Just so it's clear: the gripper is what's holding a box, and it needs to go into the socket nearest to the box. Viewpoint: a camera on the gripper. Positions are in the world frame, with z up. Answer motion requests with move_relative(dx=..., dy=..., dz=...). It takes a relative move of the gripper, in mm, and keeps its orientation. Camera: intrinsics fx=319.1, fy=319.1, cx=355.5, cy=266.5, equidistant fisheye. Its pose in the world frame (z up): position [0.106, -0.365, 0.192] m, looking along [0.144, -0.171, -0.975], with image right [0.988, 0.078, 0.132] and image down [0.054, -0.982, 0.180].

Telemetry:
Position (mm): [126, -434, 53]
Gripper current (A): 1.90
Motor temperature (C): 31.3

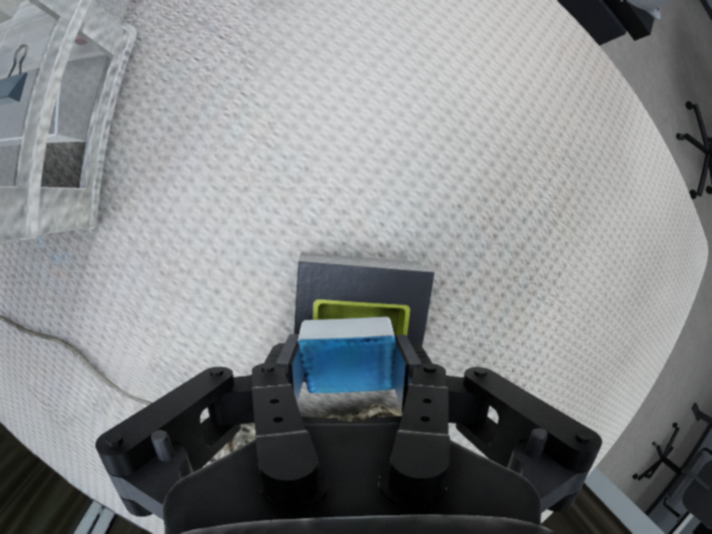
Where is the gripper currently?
[126, -434, 53]

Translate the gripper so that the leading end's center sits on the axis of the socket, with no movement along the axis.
move_relative(dx=7, dy=1, dz=0)

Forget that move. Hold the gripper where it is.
move_relative(dx=0, dy=0, dz=0)
